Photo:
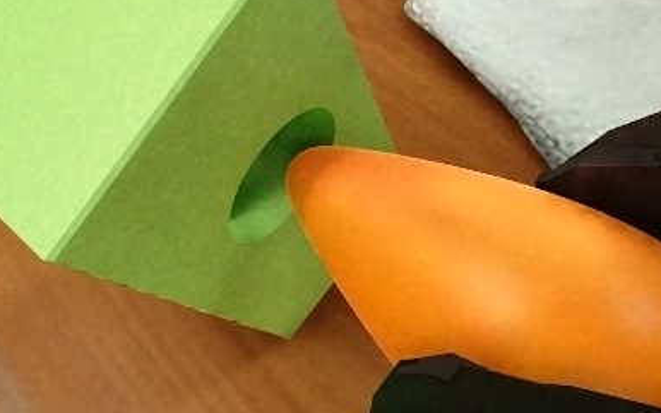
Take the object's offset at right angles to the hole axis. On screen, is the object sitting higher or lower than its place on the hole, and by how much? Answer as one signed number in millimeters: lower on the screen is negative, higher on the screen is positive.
+2.7 mm

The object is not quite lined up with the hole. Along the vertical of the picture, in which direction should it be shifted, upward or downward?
Downward

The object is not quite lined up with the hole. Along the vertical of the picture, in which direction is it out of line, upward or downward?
Upward

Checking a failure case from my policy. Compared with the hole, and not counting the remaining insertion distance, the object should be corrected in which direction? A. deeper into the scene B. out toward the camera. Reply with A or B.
A
